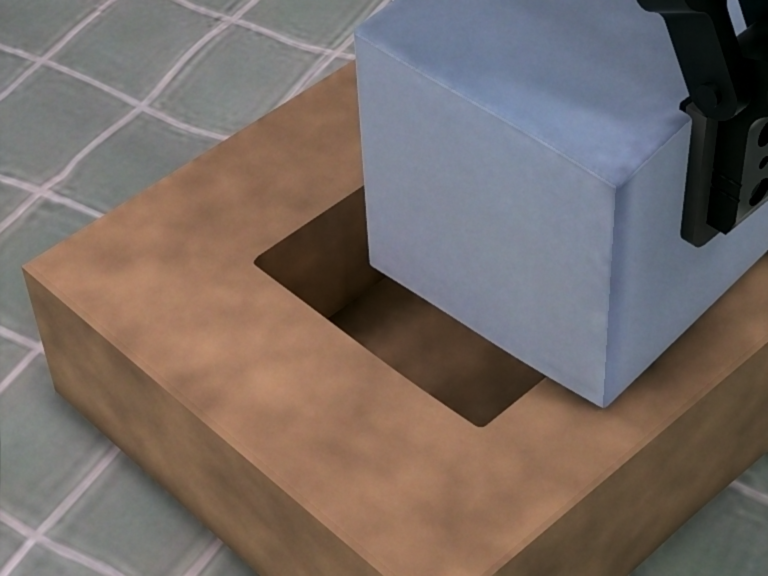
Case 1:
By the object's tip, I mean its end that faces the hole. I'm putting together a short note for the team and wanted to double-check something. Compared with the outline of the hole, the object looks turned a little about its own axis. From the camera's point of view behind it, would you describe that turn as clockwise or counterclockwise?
Counterclockwise

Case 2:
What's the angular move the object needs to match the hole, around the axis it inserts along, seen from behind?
3 degrees clockwise

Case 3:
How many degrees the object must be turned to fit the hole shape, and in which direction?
3° clockwise

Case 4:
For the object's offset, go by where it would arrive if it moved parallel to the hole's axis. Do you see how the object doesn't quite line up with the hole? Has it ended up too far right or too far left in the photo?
It's ended up too far right.

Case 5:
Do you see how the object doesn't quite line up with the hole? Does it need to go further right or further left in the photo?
It needs to go further left.

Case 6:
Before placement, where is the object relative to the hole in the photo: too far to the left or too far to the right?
It's too far to the right.
